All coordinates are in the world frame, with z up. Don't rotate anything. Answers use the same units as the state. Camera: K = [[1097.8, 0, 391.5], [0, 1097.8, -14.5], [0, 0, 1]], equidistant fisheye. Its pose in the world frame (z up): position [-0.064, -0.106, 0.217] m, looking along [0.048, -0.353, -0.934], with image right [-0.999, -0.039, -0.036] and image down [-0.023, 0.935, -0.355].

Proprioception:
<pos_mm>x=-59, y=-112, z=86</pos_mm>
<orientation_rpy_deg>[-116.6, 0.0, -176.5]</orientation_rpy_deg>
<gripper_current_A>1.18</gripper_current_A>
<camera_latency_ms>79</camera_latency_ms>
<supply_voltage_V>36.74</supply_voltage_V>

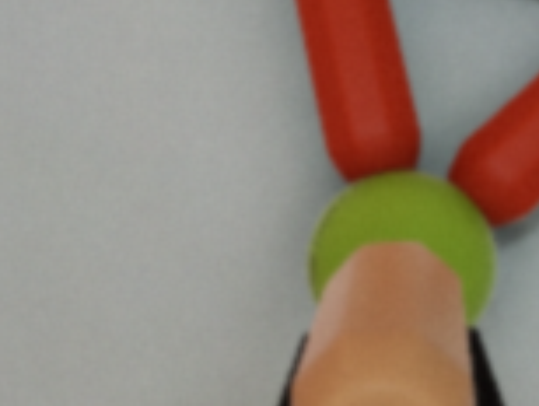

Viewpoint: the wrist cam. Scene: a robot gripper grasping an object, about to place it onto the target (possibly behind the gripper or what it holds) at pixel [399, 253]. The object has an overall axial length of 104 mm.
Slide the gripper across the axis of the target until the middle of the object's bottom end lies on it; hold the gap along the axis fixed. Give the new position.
x=-59, y=-112, z=86
